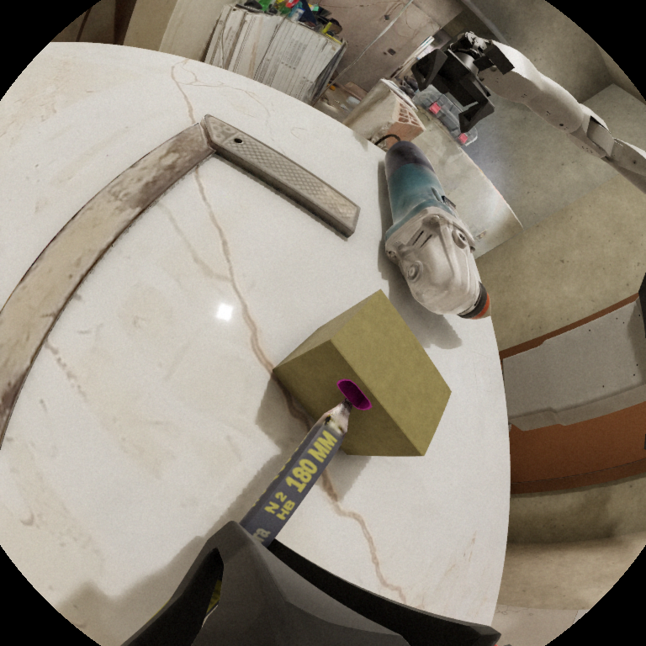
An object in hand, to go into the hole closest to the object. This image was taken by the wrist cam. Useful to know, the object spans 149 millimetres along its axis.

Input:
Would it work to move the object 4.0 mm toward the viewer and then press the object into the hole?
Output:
No. Tilt the object's rear end 4° to the left, pivoting on its leading end. Then make that move, and push it straight in.
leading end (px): (349,401)
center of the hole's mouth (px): (354,395)
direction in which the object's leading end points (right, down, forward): [0.53, -0.57, 0.63]
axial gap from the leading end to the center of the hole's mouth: 1.5 mm
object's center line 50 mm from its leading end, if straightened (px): (273,492)
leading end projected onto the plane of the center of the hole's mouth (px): (350,398)
